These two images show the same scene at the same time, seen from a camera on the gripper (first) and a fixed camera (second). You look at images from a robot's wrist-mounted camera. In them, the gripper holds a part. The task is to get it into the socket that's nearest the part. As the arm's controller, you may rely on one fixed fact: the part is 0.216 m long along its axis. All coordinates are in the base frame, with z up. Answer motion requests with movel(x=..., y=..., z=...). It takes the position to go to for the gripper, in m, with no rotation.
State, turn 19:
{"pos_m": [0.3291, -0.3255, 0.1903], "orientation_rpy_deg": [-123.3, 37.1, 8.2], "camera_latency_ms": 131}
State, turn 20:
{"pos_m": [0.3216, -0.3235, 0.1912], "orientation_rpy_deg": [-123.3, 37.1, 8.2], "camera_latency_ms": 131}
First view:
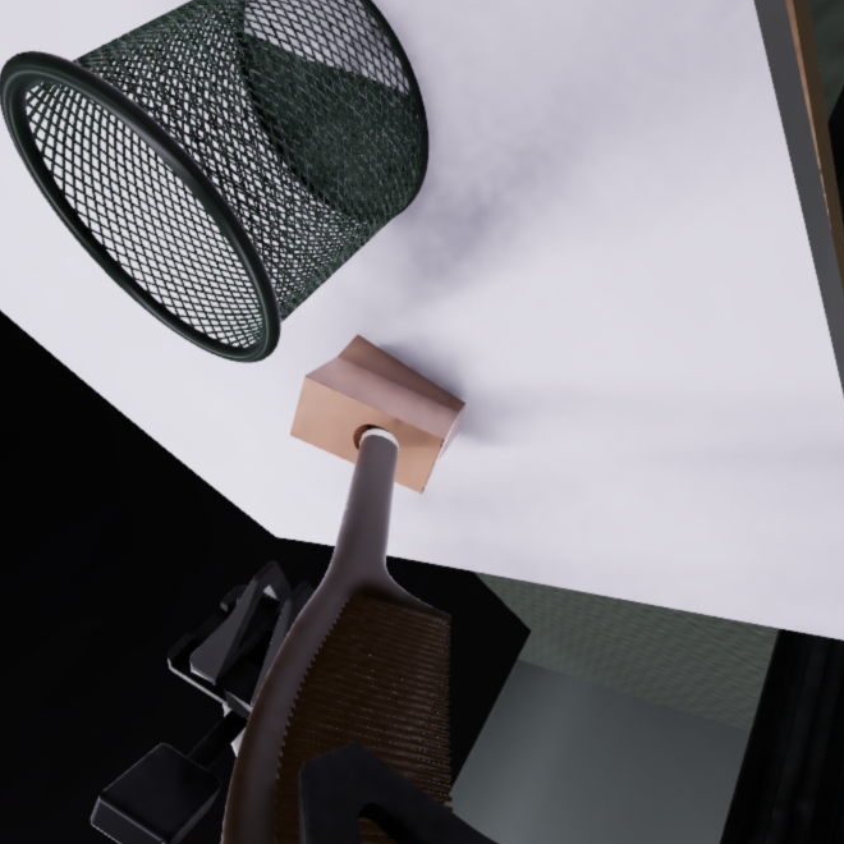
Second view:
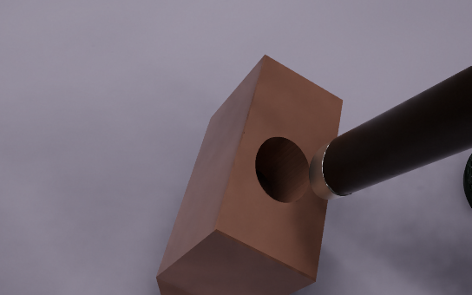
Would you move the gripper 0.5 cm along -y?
movel(x=0.3216, y=-0.3285, z=0.1912)
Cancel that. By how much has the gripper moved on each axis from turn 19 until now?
[-0.0075, 0.0020, 0.0009]
